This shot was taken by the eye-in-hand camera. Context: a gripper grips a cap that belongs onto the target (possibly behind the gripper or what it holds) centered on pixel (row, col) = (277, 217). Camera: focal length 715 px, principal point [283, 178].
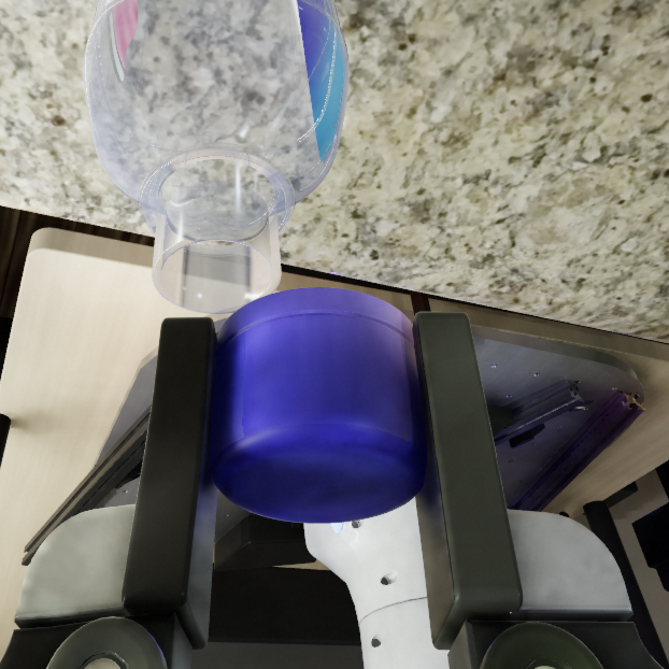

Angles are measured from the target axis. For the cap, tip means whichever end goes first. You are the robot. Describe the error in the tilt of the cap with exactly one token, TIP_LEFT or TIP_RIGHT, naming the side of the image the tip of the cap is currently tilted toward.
TIP_RIGHT

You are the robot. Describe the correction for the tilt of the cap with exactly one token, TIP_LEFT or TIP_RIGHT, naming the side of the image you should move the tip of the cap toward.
TIP_LEFT

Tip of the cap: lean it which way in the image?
Left

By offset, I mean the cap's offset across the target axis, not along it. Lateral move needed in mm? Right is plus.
-16.7 mm

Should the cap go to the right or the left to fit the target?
It should go to the left.

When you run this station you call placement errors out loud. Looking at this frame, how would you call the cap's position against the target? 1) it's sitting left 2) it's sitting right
2

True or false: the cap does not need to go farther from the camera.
False

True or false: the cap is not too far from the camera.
True

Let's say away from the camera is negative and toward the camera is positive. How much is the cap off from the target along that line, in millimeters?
+16.3 mm
